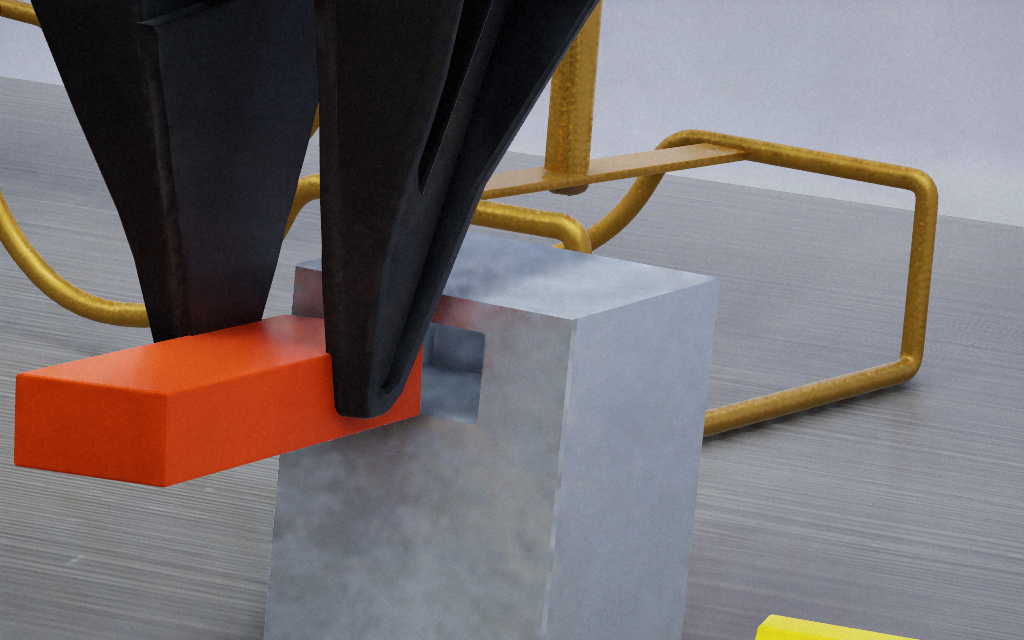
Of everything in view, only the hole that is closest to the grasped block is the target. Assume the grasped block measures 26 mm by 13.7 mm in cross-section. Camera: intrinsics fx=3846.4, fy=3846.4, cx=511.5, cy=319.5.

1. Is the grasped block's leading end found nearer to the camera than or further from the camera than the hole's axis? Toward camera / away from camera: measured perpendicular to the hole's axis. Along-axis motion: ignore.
Further
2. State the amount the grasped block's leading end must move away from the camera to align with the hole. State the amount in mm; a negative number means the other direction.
-9.0
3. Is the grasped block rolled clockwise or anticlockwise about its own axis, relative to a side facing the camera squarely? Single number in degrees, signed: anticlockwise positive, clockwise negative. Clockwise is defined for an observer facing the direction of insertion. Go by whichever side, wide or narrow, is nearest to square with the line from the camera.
-19
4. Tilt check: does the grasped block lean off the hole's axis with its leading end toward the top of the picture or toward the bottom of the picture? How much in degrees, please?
Down, 1°
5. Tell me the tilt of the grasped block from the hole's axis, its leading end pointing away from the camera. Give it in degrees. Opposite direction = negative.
1
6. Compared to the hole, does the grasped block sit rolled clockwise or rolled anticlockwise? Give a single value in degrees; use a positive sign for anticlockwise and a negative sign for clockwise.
4
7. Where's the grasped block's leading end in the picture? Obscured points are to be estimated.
[351, 364]
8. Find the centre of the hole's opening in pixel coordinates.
[406, 364]
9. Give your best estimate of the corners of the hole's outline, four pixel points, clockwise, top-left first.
[336, 303], [485, 333], [477, 425], [328, 394]
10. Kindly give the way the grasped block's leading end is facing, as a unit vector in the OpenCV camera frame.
[0.45, -0.11, 0.88]
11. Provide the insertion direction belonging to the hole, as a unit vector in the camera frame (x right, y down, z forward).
[0.46, -0.13, 0.88]
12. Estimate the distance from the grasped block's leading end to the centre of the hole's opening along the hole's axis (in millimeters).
1.2 mm
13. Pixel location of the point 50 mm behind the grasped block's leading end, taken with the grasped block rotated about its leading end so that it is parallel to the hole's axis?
[183, 410]
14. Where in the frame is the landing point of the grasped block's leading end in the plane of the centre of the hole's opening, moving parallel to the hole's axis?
[355, 363]
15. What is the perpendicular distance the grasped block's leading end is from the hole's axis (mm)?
9.3 mm
